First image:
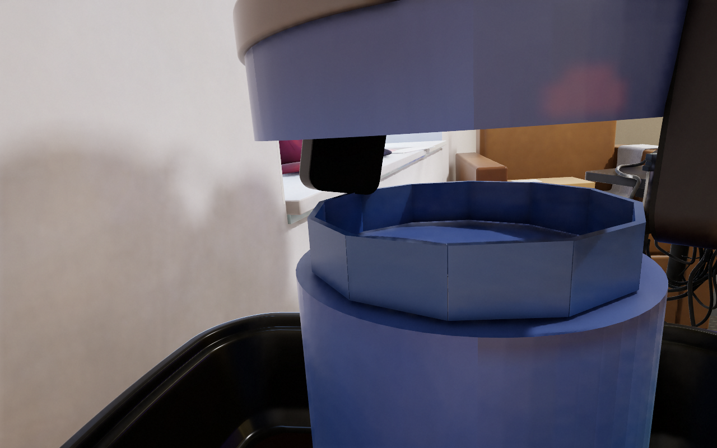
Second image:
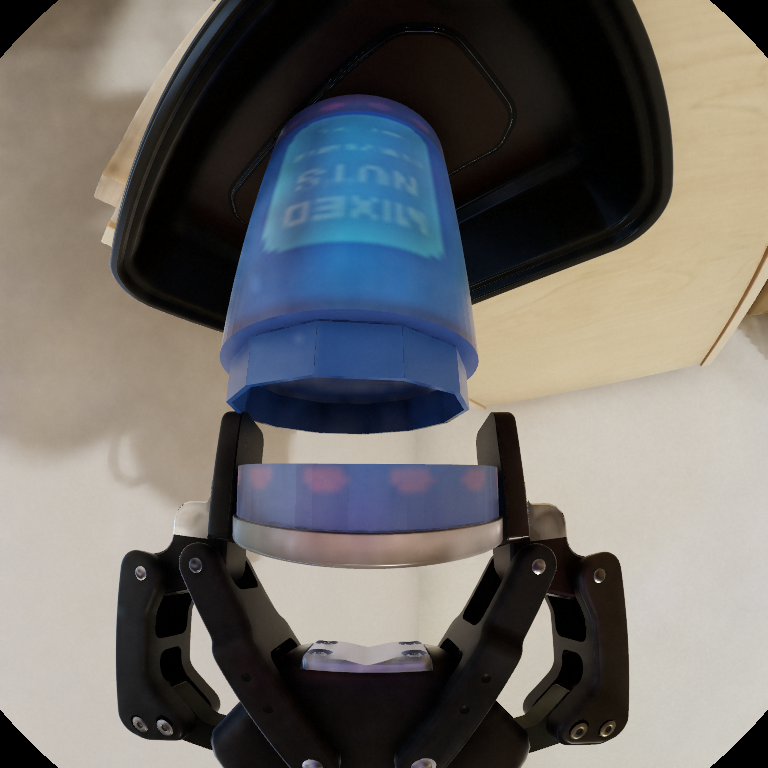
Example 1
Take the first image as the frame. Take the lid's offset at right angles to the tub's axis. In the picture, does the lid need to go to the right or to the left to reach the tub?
It needs to go to the right.
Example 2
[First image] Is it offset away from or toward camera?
Toward
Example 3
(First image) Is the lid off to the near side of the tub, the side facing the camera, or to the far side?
near
